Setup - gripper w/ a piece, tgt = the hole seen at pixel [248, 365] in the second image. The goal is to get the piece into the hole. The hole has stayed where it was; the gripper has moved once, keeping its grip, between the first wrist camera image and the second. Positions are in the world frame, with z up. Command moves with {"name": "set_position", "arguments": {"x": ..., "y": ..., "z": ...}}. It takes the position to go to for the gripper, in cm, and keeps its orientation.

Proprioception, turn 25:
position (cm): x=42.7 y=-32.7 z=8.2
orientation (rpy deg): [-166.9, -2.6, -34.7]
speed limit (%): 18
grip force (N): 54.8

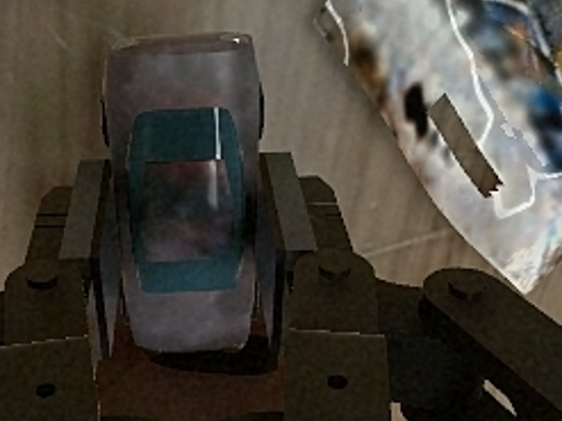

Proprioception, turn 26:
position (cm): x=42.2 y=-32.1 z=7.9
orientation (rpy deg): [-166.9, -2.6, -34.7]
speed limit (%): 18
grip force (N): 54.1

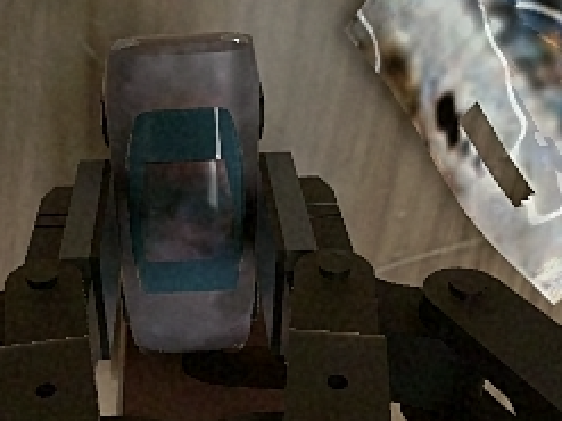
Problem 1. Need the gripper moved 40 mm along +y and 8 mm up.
{"name": "set_position", "arguments": {"x": 42.2, "y": -28.1, "z": 8.7}}

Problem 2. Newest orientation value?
[-166.9, -2.6, -34.7]
